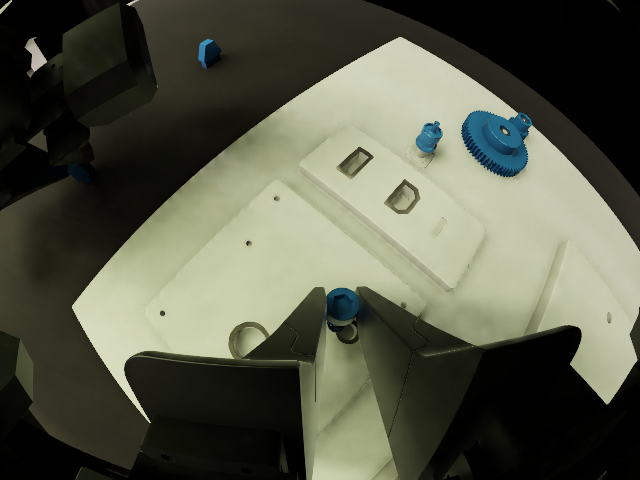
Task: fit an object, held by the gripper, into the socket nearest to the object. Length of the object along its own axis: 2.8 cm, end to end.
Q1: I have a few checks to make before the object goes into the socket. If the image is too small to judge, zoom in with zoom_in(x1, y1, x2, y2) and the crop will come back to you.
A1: zoom_in(280, 280, 380, 380)
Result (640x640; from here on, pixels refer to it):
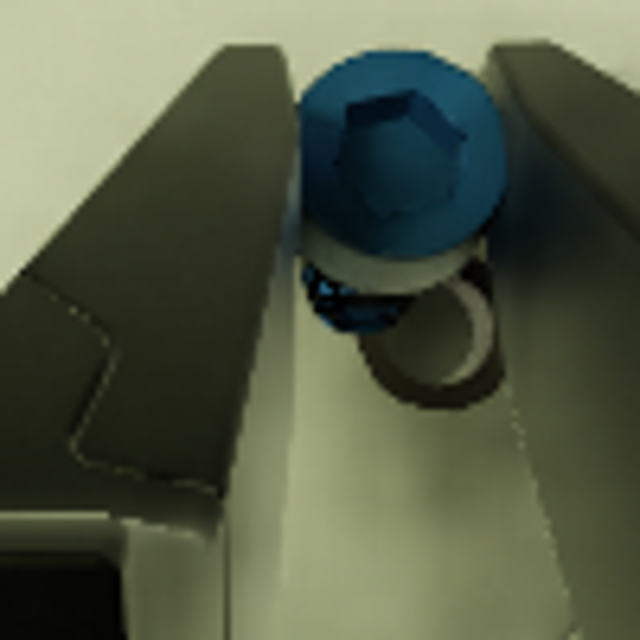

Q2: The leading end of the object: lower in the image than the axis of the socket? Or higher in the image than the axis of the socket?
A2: Higher

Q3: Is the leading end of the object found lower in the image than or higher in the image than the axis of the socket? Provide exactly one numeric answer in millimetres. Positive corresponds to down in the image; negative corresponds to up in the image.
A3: -3.3

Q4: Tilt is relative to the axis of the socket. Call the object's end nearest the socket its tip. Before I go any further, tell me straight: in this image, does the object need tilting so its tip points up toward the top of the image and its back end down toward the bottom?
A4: Yes

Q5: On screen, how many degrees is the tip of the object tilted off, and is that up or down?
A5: 12°, down
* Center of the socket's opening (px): [438, 329]
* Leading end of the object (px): [359, 279]
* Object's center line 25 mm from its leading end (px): [394, 167]
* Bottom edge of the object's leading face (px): [360, 336]
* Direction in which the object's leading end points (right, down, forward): [-0.03, 0.53, 0.85]
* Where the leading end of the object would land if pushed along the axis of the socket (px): [342, 288]
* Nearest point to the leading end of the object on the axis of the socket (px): [463, 323]
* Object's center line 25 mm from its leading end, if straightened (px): [404, 253]
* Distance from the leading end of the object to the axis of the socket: 8.1 mm
